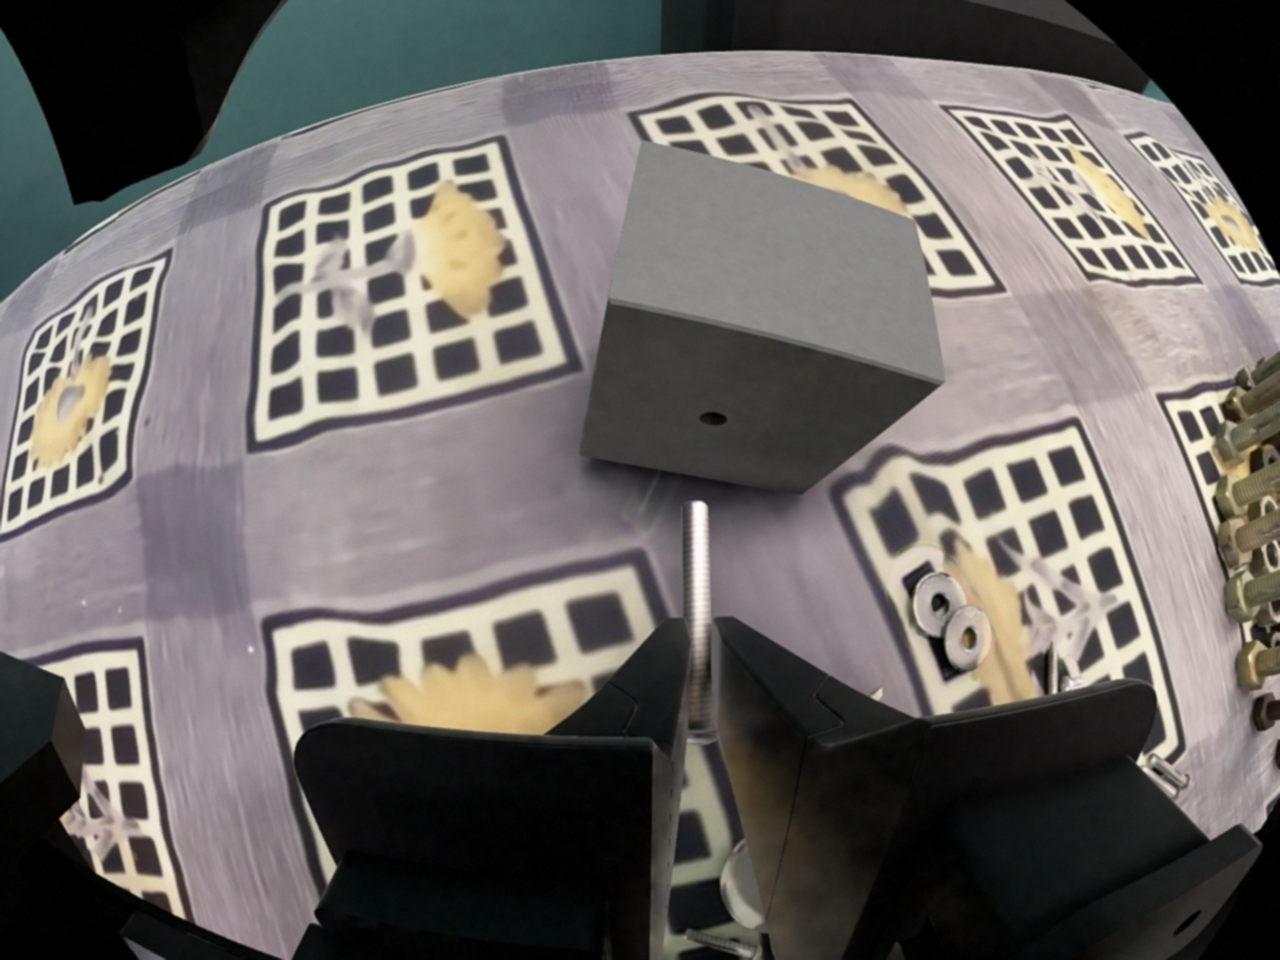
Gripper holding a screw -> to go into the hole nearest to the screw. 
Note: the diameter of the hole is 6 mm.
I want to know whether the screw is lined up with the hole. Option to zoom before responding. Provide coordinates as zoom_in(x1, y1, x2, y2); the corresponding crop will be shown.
zoom_in(450, 320, 820, 690)
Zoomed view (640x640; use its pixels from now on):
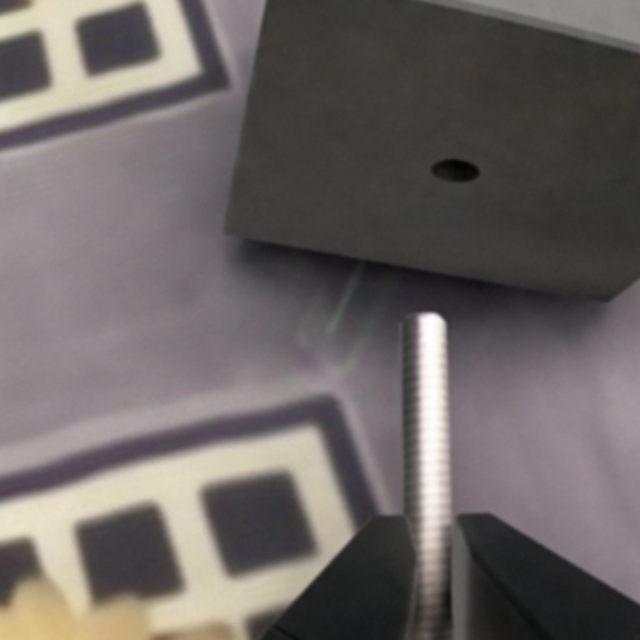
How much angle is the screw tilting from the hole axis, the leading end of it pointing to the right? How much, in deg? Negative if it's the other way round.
-7
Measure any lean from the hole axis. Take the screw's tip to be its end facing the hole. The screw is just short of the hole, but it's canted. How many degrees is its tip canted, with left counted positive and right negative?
+7°
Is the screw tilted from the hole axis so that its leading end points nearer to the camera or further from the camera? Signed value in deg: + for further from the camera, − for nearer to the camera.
-4
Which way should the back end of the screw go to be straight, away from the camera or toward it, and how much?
Toward the camera, 4 degrees.
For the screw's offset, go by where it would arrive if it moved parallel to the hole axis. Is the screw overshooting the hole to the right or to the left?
left
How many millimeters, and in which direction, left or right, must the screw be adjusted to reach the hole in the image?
2.4 mm, right
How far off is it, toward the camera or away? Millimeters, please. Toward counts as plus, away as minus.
-2.7 mm
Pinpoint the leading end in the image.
(422, 317)
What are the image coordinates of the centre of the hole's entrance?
(455, 171)
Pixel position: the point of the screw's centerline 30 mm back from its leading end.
(428, 571)
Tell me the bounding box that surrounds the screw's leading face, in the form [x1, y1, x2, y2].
[399, 311, 445, 323]
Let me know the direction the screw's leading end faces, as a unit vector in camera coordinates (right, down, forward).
[0.00, -0.95, 0.30]
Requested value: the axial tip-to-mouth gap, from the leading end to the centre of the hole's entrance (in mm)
18.5 mm
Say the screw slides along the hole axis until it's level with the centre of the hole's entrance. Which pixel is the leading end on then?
(435, 179)
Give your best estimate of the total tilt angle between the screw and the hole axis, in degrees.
8°
